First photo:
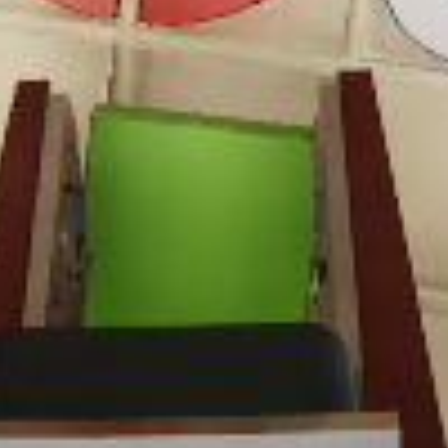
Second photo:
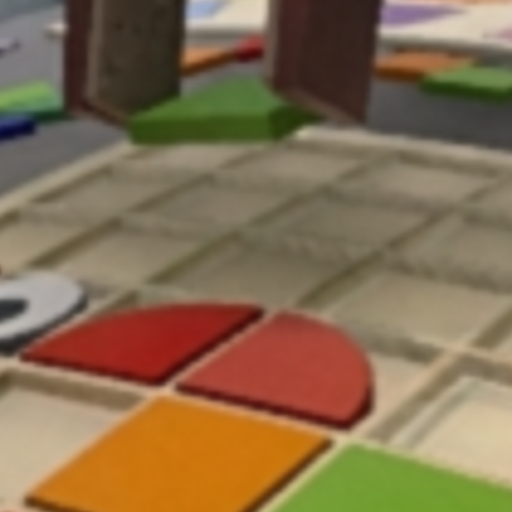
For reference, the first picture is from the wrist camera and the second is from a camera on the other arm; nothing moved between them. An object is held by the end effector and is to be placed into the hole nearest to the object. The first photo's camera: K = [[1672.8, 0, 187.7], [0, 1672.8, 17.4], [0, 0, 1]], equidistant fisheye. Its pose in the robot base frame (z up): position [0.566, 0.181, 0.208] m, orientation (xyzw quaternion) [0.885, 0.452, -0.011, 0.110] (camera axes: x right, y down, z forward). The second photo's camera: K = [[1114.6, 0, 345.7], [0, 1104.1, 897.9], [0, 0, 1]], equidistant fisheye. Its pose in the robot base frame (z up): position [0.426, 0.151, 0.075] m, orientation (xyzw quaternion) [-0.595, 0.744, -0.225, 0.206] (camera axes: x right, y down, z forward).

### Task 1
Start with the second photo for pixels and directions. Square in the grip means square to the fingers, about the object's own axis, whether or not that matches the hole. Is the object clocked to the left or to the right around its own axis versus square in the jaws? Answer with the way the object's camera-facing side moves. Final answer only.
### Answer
left
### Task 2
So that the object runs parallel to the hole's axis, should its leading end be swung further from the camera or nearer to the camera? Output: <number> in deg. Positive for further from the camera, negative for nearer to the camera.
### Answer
2
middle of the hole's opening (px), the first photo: (221, 166)
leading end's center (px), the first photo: (198, 227)
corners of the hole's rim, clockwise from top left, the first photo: (130, 47), (339, 77), (310, 280), (108, 250)
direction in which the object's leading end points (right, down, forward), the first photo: [0.04, -0.19, 0.98]
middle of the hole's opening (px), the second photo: (262, 263)
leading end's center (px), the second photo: (250, 121)
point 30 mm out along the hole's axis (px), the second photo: (247, 92)
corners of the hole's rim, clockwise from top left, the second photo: (146, 283), (244, 228), (375, 249), (283, 305)
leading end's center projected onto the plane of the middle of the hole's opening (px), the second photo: (262, 263)
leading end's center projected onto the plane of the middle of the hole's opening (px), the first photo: (221, 166)
